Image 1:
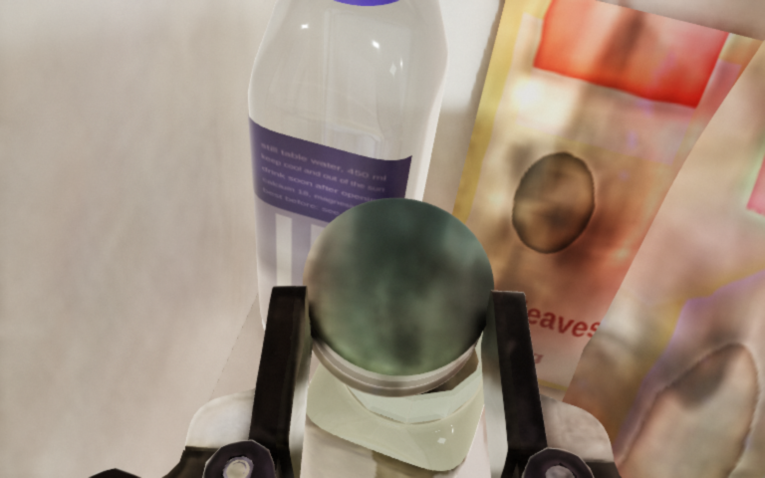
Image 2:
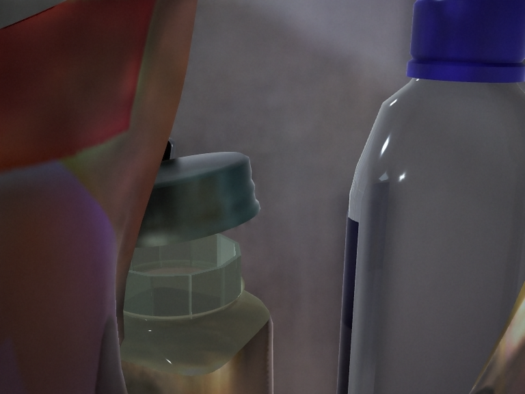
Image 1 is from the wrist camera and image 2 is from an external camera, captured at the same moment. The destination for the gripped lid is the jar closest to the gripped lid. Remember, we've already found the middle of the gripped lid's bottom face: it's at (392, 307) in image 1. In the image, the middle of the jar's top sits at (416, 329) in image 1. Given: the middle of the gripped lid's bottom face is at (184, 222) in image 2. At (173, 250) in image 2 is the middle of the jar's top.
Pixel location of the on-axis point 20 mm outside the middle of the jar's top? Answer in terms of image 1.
(426, 282)
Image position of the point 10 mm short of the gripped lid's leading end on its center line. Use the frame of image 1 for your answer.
(395, 290)
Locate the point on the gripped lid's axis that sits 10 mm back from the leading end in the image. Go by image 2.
(177, 189)
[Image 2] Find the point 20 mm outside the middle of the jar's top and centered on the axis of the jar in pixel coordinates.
(171, 181)
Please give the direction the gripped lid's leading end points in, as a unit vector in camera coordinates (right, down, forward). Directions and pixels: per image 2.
[0.17, 0.96, 0.22]
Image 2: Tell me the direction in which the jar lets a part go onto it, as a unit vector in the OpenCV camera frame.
[-0.02, 0.97, 0.26]
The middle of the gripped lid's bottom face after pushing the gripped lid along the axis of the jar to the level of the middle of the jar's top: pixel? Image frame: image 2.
(185, 243)
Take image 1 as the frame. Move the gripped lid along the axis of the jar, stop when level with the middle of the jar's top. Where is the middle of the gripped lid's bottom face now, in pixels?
(390, 321)
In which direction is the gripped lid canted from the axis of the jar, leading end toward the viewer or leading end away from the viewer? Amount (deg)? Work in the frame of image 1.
11° away
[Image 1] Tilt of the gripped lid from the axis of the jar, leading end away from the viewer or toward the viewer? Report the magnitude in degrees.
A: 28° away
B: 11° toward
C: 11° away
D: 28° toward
C
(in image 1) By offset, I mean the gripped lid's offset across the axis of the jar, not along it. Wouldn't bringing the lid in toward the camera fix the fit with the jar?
Yes
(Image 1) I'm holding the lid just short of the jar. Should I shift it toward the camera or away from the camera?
I should shift it toward the camera.
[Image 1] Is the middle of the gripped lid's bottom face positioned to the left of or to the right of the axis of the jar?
Left
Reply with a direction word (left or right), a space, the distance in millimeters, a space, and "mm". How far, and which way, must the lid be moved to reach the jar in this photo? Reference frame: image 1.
right 7 mm
